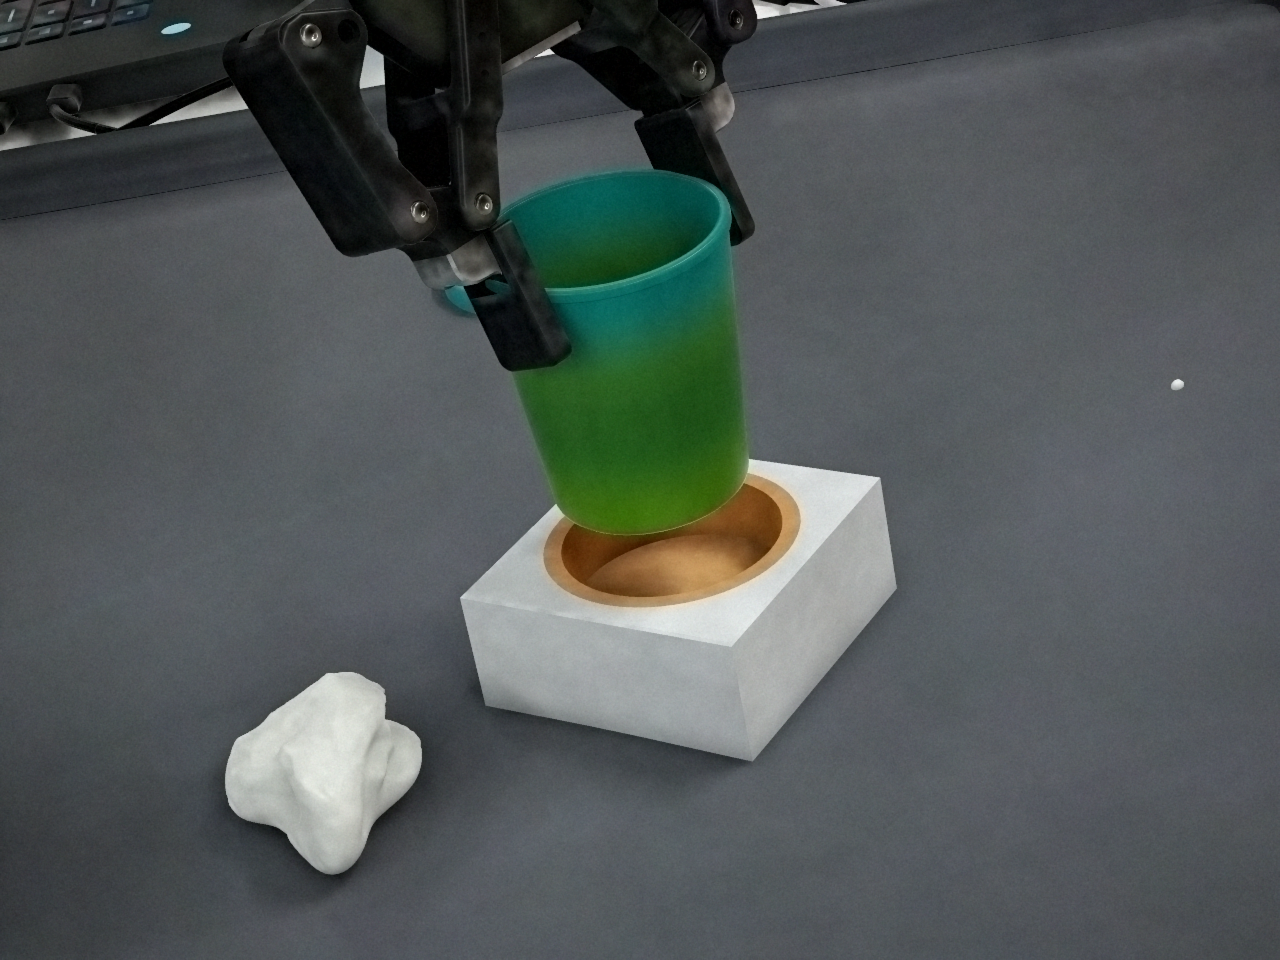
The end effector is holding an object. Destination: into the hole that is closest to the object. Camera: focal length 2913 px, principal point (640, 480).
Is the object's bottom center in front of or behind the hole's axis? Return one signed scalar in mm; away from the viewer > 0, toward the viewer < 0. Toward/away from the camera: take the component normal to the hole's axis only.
1
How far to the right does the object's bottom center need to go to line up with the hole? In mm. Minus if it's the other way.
2
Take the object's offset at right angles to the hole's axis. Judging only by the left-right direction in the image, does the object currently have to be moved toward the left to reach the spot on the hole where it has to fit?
No
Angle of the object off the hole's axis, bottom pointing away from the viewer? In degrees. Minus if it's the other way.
1
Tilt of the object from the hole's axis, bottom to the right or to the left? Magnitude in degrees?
right, 1°
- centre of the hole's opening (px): (671, 535)
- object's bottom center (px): (652, 484)
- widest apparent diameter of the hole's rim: 223 px
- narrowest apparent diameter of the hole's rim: 114 px
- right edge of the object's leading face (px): (748, 465)
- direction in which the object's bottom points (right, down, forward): [0.18, 0.84, 0.51]
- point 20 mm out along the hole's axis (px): (659, 471)
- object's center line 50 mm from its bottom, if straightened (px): (620, 317)
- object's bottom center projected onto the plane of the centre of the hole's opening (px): (662, 535)
